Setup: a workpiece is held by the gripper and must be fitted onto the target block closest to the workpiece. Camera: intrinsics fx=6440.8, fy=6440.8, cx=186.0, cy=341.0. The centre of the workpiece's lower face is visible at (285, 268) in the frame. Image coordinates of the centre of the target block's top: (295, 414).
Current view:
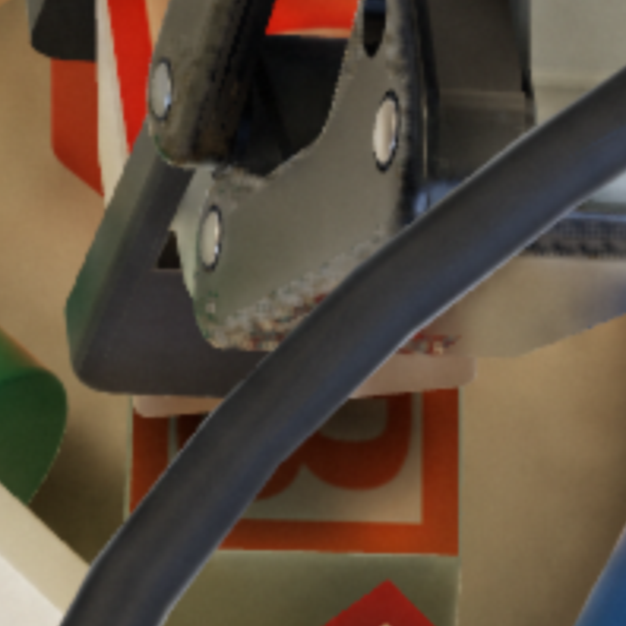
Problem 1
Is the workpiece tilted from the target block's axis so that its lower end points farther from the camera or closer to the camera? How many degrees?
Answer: Farther, 1 degree
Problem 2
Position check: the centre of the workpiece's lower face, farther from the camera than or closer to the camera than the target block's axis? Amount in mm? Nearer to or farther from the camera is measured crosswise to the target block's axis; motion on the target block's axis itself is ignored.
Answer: Farther, 11.6 mm
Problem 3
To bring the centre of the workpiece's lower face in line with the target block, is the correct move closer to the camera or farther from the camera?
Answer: Closer
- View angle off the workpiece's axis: 34 degrees
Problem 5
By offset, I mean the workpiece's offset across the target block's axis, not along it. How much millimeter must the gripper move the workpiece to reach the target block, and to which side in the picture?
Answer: 1.5 mm to the right
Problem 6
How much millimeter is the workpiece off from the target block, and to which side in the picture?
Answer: 1.5 mm to the left
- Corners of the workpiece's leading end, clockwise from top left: (96, 147), (430, 115), (478, 391), (134, 425)
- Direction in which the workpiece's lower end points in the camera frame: [0.00, 0.55, 0.84]
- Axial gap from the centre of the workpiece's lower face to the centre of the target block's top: 6.0 mm
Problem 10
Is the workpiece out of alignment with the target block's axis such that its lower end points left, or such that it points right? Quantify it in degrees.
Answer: 0 degrees
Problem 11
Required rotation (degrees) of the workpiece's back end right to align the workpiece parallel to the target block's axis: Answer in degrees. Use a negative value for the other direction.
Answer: 0
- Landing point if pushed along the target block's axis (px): (283, 306)
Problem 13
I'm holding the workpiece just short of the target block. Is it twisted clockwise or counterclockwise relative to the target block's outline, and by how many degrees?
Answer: Counterclockwise, 8 degrees.
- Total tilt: 1 degree
